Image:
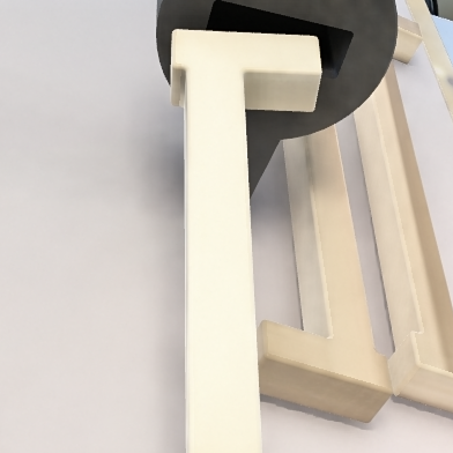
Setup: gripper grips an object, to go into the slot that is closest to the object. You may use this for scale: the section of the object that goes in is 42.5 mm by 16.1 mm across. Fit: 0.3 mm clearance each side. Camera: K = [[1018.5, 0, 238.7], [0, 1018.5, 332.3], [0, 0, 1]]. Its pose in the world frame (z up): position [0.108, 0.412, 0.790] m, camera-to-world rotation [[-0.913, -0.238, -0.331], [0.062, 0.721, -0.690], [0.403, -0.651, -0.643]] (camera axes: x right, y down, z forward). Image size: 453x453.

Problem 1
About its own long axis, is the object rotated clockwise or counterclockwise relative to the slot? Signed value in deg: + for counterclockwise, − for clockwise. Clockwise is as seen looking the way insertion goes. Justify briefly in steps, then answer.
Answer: Across its leading end, its midline runs from (171, 48) to (314, 55)
Matched to the slot, that would run from (173, 37) to (311, 65)
So it's rolled about 11° counterclockwise
Answer: 11

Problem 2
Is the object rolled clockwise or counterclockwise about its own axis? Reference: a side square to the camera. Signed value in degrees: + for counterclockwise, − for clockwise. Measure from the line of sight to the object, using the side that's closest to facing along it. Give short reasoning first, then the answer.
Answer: Across its leading end, its midline runs from (171, 48) to (314, 55)
Square to the camera, that would run from (171, 55) to (315, 48)
So it's rolled about 7° clockwise
Answer: -7

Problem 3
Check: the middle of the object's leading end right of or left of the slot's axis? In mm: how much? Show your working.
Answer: Leading end at (243, 52), slot at (277, 40)
Gap along the axis ≈ 4.9 mm
Pushed straight in, it lands at (242, 43)
Its miss has a component of 34.8 px left
Scale that way ≈ 3.36 px/mm
Offset = 34.8 / 3.36 = 10.4 mm
Answer: 10.4 mm left

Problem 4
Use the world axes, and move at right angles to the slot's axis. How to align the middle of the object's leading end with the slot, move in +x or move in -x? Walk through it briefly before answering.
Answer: Move right ≈ 10.4 mm, along [-0.86, 0.02, 0.51]
Move away from the camera ≈ 0.5 mm, along [-0.51, 0.01, -0.86]
x: 10.4 × -0.86 + 0.5 × -0.51 = -9.2 mm
Answer: -x

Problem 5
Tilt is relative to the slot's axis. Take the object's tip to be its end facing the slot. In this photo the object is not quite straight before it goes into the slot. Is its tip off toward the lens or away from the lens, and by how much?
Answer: Toward the lens, 11°

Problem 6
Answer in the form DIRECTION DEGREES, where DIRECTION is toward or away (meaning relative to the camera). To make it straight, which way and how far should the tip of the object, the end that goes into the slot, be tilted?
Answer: away 11

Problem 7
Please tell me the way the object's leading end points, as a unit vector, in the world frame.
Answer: [0.05, -0.98, 0.19]

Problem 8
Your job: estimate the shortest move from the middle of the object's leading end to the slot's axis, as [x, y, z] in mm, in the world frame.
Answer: [-9.2, 0.2, 4.8]

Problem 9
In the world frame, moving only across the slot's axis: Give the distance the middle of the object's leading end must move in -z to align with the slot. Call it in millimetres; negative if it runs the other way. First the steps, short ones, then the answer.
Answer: Move right ≈ 10.4 mm, along [-0.86, 0.02, 0.51]
Move away from the camera ≈ 0.5 mm, along [-0.51, 0.01, -0.86]
z: 10.4 × 0.51 + 0.5 × -0.86 = 4.9 mm
Answer: -4.9

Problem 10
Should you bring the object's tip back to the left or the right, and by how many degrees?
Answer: The left, 2°

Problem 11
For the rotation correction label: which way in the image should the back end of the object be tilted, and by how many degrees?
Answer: Right, 2°

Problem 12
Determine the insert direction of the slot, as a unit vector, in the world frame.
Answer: [-0.02, -1.00, 0.00]
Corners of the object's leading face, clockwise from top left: (172, 27), (318, 34), (310, 75), (170, 69)
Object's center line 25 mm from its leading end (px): (246, 113)
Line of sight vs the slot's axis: 30°
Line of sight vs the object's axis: 42°
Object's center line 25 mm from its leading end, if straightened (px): (247, 99)
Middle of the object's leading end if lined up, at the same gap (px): (278, 49)
